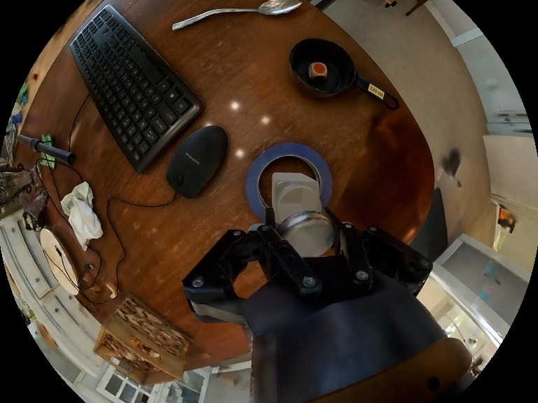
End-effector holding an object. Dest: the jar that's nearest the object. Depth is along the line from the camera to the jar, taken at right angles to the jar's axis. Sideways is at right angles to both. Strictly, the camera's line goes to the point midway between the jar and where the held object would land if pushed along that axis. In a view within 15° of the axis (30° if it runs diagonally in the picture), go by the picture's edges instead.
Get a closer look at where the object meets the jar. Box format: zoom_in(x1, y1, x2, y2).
zoom_in(210, 150, 350, 290)
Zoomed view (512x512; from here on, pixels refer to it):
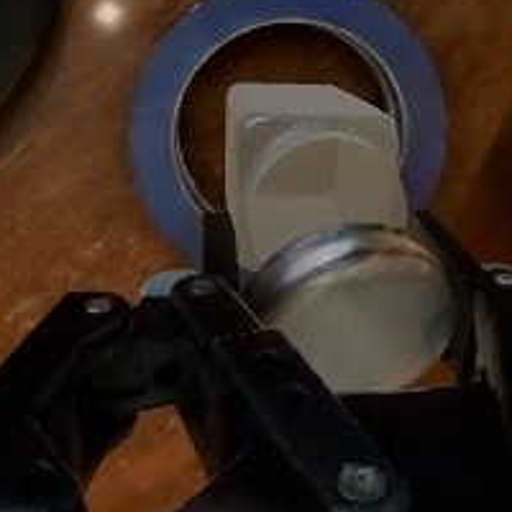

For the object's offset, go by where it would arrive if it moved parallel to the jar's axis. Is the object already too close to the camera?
No

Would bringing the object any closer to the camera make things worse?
No

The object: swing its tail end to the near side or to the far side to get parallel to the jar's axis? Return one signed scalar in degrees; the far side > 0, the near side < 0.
-19.5

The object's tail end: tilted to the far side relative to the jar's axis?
Yes
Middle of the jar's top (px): x=330, y=218
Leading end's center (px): x=343, y=306
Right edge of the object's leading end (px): x=442, y=264
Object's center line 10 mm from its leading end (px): x=353, y=340
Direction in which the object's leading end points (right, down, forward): [-0.07, -0.56, 0.83]
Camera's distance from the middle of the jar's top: 15.5 cm
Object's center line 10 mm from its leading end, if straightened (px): x=352, y=326
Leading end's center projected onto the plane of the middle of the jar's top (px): x=332, y=282
